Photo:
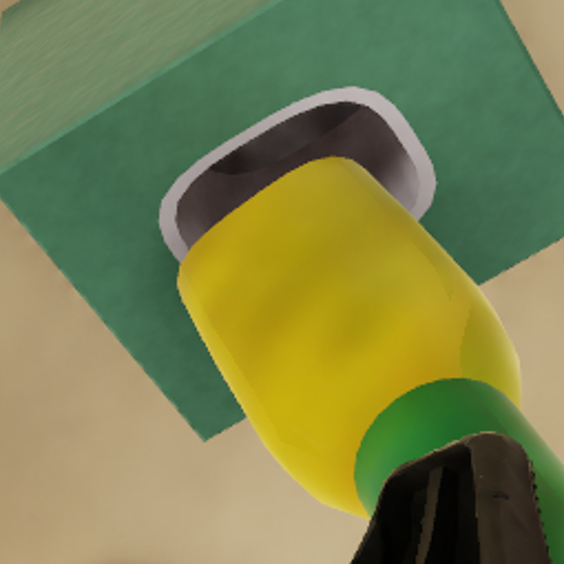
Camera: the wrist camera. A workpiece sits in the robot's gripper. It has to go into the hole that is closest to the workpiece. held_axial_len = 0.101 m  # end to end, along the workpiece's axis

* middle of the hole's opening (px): (298, 202)
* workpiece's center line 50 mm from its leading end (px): (422, 434)
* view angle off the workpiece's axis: 28°
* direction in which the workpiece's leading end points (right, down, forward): [-0.33, -0.44, 0.84]
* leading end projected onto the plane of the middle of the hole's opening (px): (279, 220)
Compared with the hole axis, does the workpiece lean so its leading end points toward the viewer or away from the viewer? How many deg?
away, 4°
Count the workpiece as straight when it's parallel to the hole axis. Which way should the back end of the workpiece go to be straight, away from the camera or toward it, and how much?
Away from the camera, 4 degrees.
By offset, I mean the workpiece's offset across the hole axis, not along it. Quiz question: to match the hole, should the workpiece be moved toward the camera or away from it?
Toward it
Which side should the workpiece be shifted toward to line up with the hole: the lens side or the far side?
the lens side
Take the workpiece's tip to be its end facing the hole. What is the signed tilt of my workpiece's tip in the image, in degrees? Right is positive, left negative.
-11°
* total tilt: 12°
